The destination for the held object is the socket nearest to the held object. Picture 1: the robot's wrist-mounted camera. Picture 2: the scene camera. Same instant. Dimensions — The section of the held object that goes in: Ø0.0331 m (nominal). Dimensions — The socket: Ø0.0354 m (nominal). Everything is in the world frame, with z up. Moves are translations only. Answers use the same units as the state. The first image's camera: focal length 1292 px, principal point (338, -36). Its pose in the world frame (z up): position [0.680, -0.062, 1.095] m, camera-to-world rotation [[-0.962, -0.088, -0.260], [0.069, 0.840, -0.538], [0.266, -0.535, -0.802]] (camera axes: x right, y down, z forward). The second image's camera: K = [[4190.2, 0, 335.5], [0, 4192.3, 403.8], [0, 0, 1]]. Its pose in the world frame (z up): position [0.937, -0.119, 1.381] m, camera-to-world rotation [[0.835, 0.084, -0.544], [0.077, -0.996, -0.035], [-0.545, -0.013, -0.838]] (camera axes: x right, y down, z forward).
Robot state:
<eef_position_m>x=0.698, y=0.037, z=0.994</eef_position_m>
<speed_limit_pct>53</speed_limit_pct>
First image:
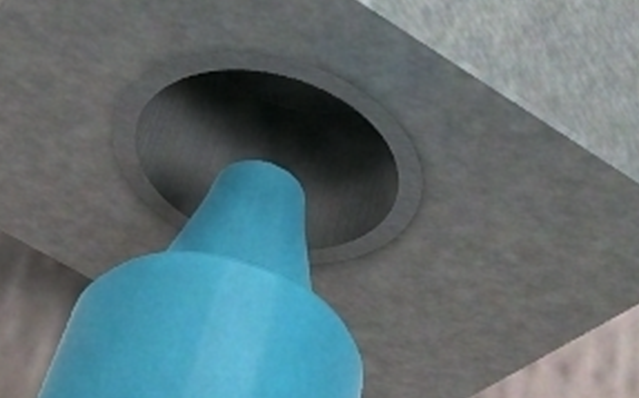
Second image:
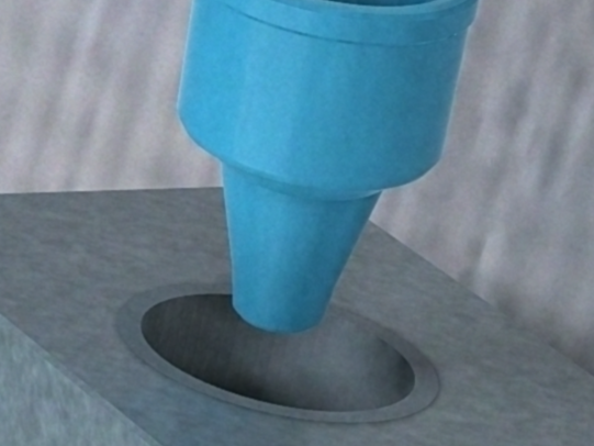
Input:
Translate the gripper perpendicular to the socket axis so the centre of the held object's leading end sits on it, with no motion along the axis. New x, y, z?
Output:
x=0.698, y=0.037, z=0.992
